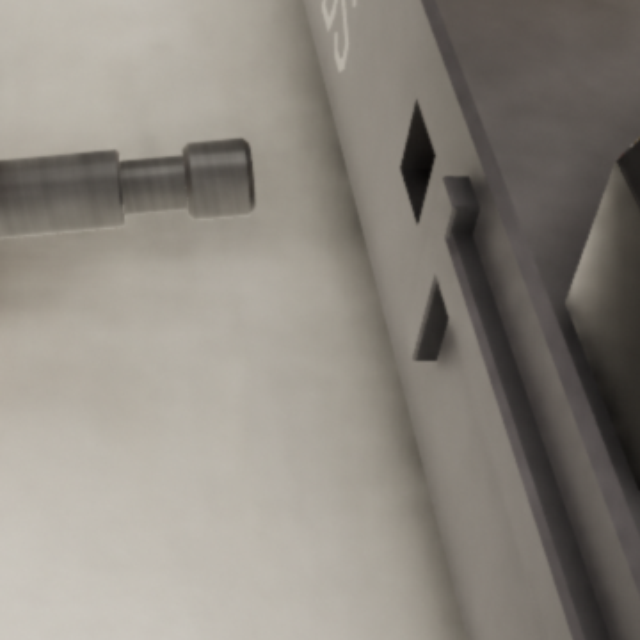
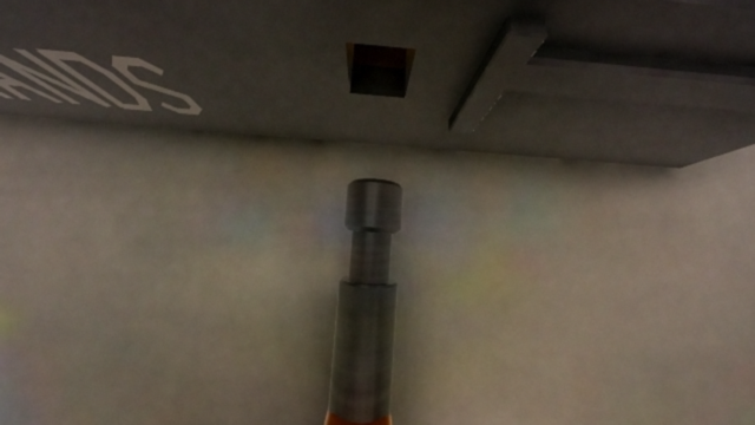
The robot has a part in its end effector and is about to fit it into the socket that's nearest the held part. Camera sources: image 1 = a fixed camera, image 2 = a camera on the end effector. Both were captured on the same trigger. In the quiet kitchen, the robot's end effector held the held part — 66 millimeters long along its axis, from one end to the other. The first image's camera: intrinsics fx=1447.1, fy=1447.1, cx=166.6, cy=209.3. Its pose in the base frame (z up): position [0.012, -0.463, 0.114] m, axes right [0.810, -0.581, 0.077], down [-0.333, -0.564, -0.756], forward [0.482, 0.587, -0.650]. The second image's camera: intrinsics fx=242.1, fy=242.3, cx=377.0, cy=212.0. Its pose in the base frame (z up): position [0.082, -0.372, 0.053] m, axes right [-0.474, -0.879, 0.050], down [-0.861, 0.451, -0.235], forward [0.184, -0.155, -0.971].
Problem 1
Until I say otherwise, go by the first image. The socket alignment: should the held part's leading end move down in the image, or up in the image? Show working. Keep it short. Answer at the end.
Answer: Leading end at x=251, y=176, socket at x=417, y=162
Gap along the axis ≈ 17.1 mm
Pushed straight in, it lands at x=416, y=177
Its miss has a component of 15.1 px down in the image
Scale that way ≈ 9.73 px/mm
Offset = 15.1 / 9.73 = 1.6 mm
Final answer: Up

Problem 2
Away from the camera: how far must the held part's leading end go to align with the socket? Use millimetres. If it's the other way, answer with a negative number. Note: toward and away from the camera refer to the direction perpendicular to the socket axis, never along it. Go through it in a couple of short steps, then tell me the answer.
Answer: The first image: leading end at x=251, y=176, socket at x=417, y=162
The second image: leading end at x=375, y=184, socket at x=378, y=73
Let g be the gap along the axis, d the offset away from the first image's camera, and s the offset downward in the first image
s ≈ 1.6 mm
In the first image it looks 16.7 mm out along the axis: 0.96 g + 0.26 d = 16.7
In the second image it looks 0.6 mm across the axis (right is positive): -0.78 d + 0.63 s = 0.6
Solving: g = 17.3 mm, d = 0.5 mm
Final answer: -0.5

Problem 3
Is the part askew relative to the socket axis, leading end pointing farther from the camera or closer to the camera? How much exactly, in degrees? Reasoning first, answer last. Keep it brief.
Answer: If it were straight, the part would be seen about 81° from end-on
It's seen about 86° from end-on
Its back end leans 86 - 81 = 5° farther from the camera, so its leading end points closer to the camera
Final answer: 5° closer

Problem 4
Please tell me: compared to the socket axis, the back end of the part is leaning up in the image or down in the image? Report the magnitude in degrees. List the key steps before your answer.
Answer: Leading end at x=251, y=176
20 mm back along its center line: x=55, y=194
If it were straight, that would be at x=54, y=175
The difference has a component of 19.2 px down in the image
At about 9.88 px/mm, that's 19.2 / 9.88 = 1.9 mm
Its back end leans asin(1.9 / 20) = 5° that way, so its leading end points up in the image
Final answer: 5° down

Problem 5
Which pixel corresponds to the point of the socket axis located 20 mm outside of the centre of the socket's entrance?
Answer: x=224, y=160

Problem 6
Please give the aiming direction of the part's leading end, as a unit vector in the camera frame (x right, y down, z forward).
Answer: [1.00, -0.09, 0.00]

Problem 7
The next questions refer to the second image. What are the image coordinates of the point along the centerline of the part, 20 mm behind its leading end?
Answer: x=365, y=331

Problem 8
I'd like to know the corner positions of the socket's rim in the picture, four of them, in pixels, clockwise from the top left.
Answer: x=345, y=42, x=416, y=48, x=404, y=97, x=349, y=92

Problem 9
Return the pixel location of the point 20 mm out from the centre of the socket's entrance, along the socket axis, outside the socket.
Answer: x=370, y=200

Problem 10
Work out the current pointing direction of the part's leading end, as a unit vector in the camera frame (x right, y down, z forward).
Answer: [0.07, -0.99, 0.10]

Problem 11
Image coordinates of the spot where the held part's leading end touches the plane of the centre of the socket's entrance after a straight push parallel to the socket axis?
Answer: x=382, y=81

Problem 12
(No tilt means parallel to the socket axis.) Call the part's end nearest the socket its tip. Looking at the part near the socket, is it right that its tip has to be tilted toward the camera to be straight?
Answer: No

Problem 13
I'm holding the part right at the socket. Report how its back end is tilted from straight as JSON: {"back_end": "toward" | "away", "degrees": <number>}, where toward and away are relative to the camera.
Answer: {"back_end": "away", "degrees": 7}
